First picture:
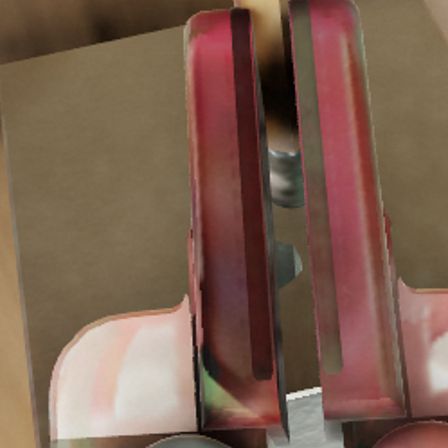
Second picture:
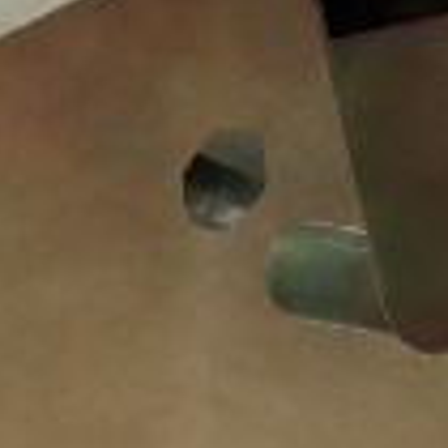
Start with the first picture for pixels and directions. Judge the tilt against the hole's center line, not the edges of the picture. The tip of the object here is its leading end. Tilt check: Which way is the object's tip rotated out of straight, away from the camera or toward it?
The tip is rotated 10° away from the camera.
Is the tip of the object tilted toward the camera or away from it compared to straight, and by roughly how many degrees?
Away from the camera, 10°
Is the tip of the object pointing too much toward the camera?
No
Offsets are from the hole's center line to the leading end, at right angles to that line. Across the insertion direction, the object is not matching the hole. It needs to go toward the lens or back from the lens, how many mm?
Toward the lens, 2.2 mm.
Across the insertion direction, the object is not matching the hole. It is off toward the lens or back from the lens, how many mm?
Back from the lens, 2.2 mm.
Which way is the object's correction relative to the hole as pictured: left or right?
Left
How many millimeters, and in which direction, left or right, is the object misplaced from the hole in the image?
3.3 mm, right
